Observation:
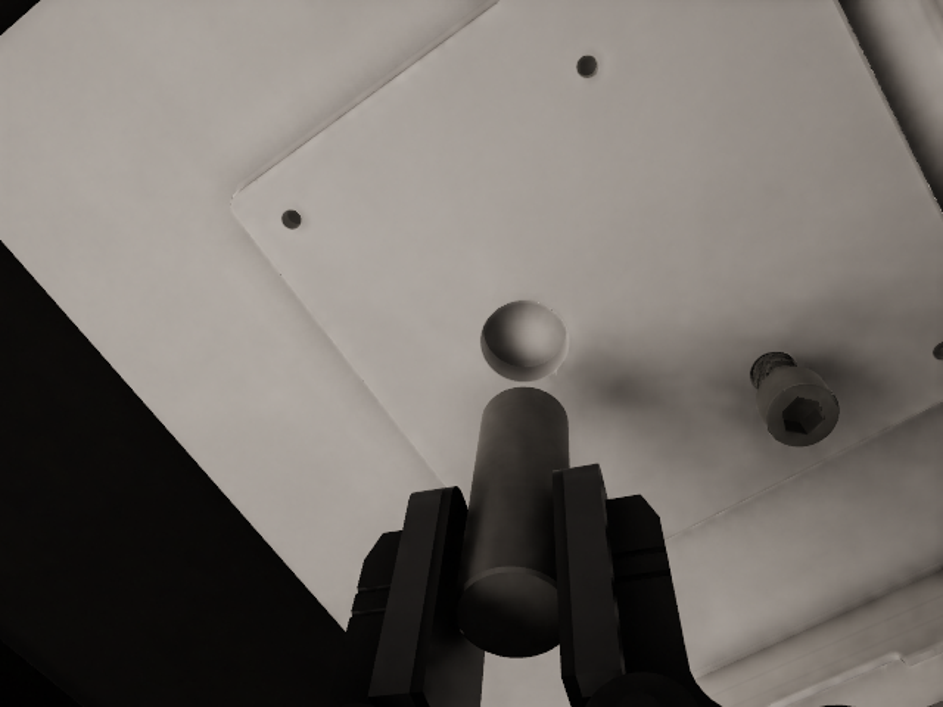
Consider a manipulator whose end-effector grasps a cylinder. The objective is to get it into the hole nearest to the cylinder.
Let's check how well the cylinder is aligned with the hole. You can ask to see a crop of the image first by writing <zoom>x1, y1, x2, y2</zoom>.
<zoom>290, 260, 700, 670</zoom>
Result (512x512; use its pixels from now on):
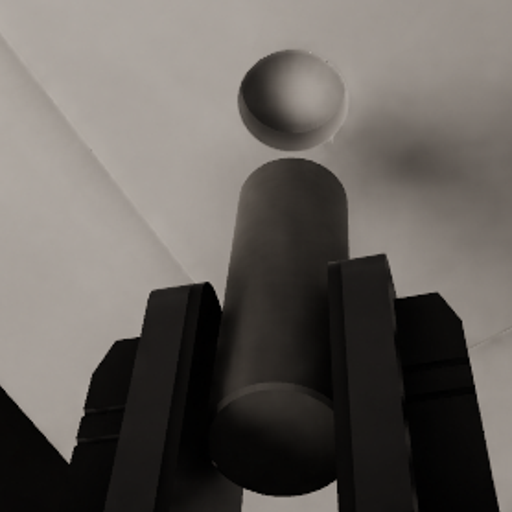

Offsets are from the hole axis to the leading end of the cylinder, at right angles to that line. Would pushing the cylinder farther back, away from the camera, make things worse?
Yes

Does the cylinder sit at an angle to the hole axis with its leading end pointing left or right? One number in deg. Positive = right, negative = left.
+1

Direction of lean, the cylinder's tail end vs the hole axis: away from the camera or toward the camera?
Away

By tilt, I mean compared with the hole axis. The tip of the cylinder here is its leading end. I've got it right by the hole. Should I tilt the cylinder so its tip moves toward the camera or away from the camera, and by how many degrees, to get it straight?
Tip away from the camera, 4°
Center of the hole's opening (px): (292, 101)
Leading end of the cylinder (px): (293, 203)
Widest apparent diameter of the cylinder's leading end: 109 px
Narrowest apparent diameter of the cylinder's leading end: 93 px
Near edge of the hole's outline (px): (293, 50)
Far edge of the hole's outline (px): (291, 151)
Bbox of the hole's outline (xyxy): [238, 50, 347, 151]
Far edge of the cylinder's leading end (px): (292, 249)
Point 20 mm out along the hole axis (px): (291, 154)
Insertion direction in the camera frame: [0.07, -0.38, 0.92]
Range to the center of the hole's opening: 16.9 cm
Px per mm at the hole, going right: 6.3
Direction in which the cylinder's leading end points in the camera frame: [0.09, -0.44, 0.89]
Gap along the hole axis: 17 mm
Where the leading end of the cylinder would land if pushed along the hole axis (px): (293, 154)
